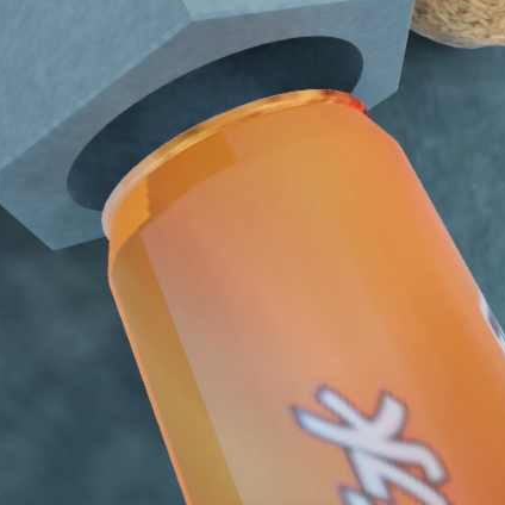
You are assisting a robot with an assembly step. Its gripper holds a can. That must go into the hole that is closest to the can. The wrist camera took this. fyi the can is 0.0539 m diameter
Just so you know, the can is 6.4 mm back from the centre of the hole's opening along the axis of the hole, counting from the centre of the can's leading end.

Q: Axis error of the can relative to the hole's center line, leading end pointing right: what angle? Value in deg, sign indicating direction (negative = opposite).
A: 1
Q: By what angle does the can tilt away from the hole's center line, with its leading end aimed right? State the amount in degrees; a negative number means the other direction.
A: 1
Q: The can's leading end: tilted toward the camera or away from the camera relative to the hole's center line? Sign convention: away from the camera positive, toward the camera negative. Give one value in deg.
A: 4
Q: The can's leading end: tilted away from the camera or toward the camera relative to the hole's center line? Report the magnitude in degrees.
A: Away, 4 degrees
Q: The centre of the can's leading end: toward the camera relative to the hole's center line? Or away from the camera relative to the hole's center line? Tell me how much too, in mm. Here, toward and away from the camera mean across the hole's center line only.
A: Away, 5 mm
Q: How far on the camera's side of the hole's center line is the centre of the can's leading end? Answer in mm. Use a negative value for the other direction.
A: -5
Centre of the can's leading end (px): (239, 171)
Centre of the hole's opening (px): (222, 130)
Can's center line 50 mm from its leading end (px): (365, 452)
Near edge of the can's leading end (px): (212, 115)
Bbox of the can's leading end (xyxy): [101, 88, 366, 244]
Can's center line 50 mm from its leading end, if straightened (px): (372, 449)
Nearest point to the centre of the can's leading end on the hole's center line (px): (237, 162)
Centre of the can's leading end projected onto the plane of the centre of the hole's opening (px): (224, 140)
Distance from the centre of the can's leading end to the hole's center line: 5 mm
